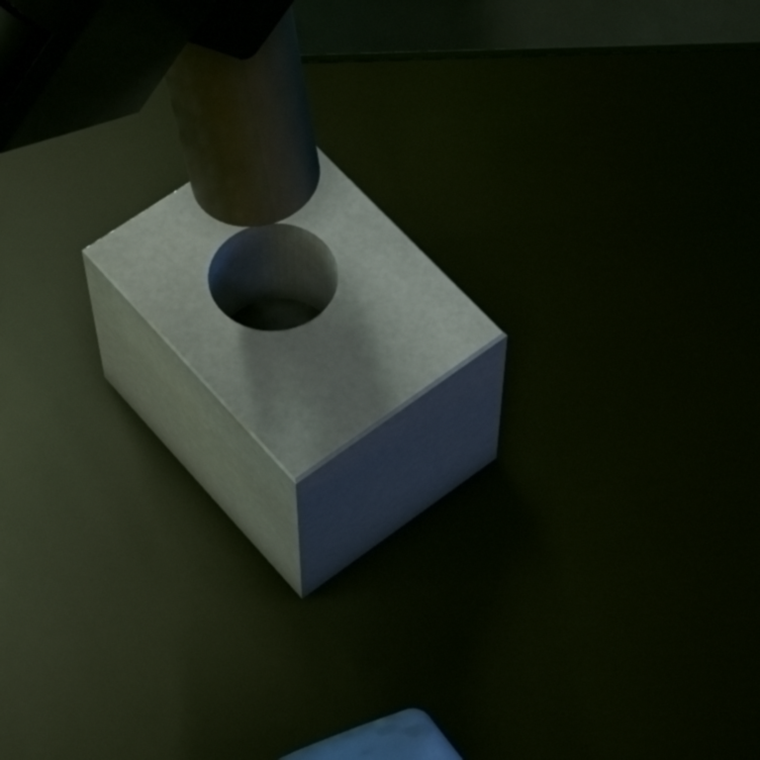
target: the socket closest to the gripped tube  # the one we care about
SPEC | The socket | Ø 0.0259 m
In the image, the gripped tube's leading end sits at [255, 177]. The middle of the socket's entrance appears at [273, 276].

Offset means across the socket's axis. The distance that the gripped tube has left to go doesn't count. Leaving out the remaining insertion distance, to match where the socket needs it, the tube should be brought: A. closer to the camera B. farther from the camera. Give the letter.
A
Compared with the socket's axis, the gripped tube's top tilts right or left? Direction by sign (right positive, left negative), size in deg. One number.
-5
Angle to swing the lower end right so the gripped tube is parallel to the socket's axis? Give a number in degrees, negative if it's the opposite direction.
-5
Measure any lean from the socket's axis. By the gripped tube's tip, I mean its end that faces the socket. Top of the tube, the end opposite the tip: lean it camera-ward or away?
Camera-ward
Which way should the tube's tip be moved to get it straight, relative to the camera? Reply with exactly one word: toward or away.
away
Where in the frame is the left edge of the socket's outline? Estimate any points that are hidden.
[208, 280]
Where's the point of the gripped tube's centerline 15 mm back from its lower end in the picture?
[244, 124]
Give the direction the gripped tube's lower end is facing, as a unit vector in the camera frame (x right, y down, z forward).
[0.09, 0.58, 0.81]
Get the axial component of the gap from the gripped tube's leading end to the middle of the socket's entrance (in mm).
30.4
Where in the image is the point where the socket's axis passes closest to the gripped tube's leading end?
[267, 184]
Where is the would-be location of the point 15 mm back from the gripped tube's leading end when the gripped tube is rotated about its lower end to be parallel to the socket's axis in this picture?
[252, 127]
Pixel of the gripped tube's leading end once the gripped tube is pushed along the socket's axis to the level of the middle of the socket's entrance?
[262, 268]
